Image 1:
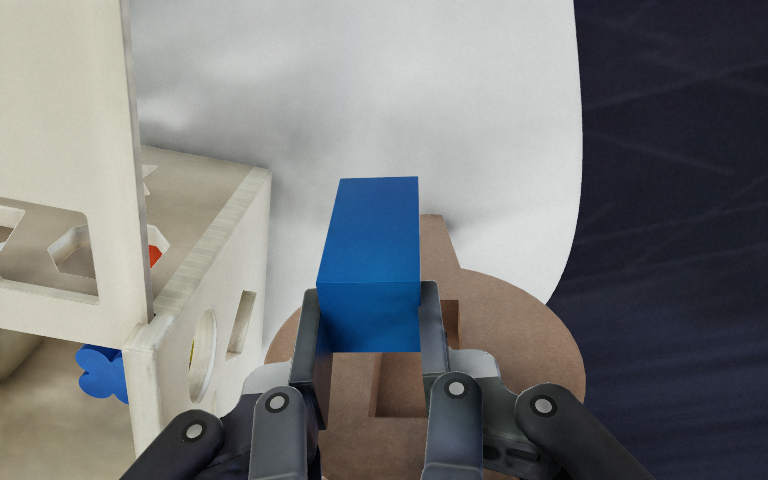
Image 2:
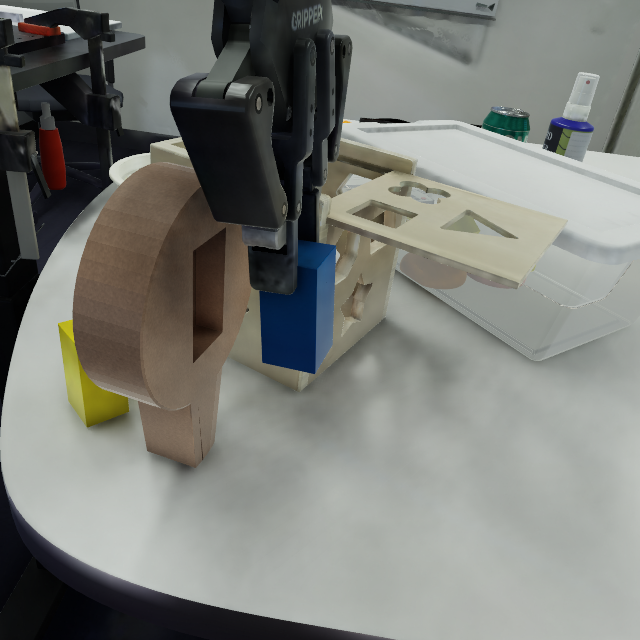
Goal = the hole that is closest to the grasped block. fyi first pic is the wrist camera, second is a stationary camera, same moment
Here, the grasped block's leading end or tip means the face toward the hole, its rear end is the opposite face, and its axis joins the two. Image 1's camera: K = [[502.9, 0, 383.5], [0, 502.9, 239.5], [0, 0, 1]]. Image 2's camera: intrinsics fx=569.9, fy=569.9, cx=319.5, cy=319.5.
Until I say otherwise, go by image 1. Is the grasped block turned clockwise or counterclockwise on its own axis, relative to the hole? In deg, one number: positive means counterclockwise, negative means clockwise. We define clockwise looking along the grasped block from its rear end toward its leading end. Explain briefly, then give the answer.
Across its leading end, its midline runs from (339, 289) to (420, 288)
Matched to the hole, that would run from (339, 289) to (420, 289)
So it's rolled about 1° counterclockwise
So: 1
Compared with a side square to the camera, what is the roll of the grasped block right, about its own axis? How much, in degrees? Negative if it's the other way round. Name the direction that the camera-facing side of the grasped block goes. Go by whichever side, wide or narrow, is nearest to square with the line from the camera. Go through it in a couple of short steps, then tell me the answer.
Across its leading end, its midline runs from (339, 289) to (420, 288)
Square to the camera, that would run from (338, 292) to (420, 285)
So it's rolled about 6° left
So: -6
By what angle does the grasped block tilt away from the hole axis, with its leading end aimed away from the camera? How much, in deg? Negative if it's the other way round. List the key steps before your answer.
Leading end at (379, 289)
20 mm back along its center line: (375, 244)
If it were straight, that would be at (375, 241)
The difference has a component of 3.0 px towards the camera
At about 1.55 px/mm, that's 3.0 / 1.55 = 1.9 mm
Its rear end leans asin(1.9 / 20) = 5° that way, so its leading end points away from the camera
So: 5
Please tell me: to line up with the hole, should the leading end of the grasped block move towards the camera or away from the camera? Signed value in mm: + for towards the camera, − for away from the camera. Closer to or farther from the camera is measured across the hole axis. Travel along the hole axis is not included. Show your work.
Image 1: leading end at (379, 289), hole at (419, 350)
Image 2: leading end at (271, 300), hole at (209, 295)
Let g be the gap along the axis, d the offset away from image 1's camera, and s the offset to the right in image 1
s ≈ -13.0 mm
In image 1 it looks 21.7 mm out along the axis: 0.73 g + 0.69 d + 0.03 s = 21.7
In image 2 it looks -6.1 mm across the axis (down is positive): 0.79 d + 0.61 s = -6.1
Solving: g = 28.1 mm, d = 2.3 mm
So: 2.3
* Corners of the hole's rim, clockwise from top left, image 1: (382, 300), (458, 299), (468, 418), (367, 417)
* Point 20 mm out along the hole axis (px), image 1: (417, 309)
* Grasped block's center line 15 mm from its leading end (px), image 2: (298, 305)
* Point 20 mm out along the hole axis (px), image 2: (245, 306)
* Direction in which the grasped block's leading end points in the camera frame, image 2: [-0.95, -0.18, 0.27]
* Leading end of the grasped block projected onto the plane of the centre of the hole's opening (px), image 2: (221, 287)
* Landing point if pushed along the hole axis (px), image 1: (384, 348)
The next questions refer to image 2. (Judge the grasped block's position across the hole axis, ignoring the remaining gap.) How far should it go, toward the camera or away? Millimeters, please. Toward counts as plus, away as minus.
+11.7 mm
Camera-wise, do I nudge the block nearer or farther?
nearer
